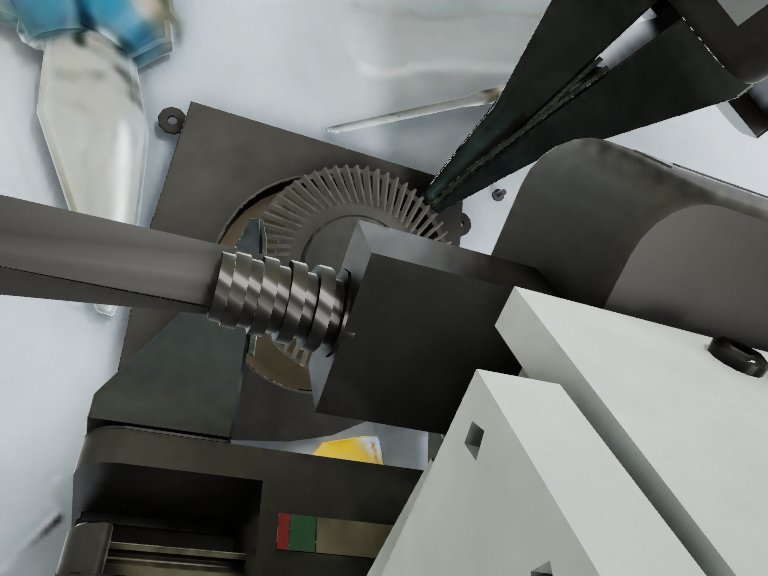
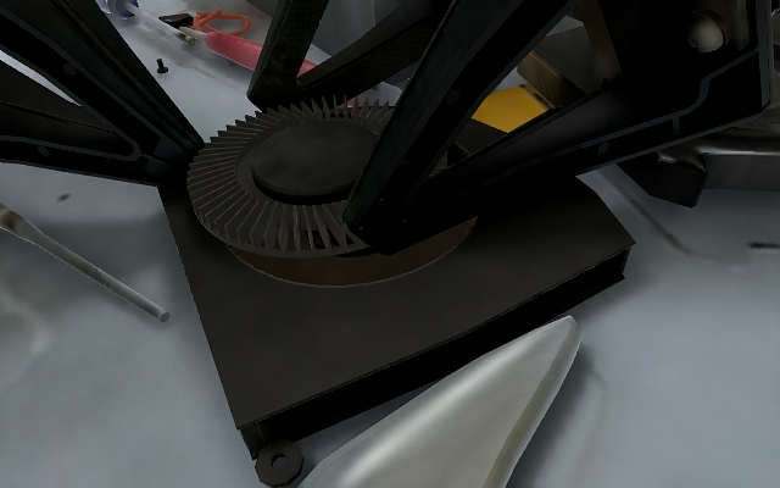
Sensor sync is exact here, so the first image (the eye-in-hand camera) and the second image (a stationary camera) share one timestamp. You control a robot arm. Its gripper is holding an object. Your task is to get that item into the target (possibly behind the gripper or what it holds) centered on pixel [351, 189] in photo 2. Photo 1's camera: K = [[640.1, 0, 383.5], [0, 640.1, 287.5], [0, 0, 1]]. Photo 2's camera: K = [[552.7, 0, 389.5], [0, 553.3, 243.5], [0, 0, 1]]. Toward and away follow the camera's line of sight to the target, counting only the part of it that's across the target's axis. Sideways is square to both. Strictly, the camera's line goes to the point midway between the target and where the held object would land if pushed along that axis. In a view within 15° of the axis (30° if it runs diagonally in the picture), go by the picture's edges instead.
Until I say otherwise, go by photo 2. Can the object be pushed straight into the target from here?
No. Move the object 0.0063 m to the right and 0.0054 m nearer to the camera. Then slide it straight in.
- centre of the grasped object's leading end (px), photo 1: (353, 272)
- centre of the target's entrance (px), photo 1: (323, 282)
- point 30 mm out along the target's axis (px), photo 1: (350, 266)
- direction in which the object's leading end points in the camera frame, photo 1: [-0.31, 0.09, 0.95]
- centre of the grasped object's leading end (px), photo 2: (320, 172)
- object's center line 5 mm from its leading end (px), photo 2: (317, 153)
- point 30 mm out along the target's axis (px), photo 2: (334, 65)
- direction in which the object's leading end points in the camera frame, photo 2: [0.05, 0.75, 0.66]
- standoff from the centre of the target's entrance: 0.0022 m
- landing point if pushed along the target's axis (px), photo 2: (322, 179)
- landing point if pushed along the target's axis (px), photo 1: (351, 273)
